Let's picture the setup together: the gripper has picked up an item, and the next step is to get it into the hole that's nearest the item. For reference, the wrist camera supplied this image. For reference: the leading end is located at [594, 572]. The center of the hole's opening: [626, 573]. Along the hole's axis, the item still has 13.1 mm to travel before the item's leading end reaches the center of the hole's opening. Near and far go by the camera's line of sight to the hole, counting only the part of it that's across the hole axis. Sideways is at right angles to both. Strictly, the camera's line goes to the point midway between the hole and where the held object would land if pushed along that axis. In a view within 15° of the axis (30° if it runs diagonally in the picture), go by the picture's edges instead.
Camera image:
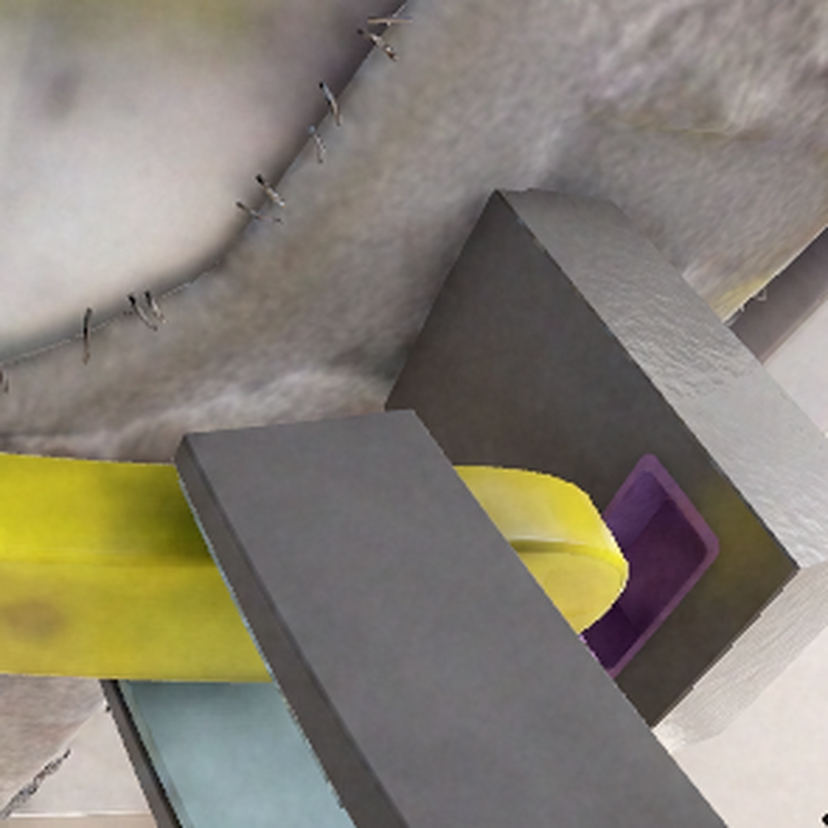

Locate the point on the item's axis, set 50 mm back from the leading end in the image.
[289, 579]
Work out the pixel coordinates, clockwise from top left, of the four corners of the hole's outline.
[646, 463], [711, 550], [607, 675], [554, 591]
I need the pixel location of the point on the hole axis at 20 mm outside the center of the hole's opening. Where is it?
[531, 593]
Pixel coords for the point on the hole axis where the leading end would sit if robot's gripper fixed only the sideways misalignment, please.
[566, 586]
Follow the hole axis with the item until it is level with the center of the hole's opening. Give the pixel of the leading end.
[655, 559]
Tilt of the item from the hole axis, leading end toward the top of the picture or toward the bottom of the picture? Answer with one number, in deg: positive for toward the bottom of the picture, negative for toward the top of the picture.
+6
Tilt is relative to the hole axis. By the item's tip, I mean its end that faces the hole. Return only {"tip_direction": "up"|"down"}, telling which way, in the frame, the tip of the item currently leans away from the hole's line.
{"tip_direction": "down"}
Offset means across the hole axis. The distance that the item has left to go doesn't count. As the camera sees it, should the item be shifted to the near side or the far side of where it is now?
the far side
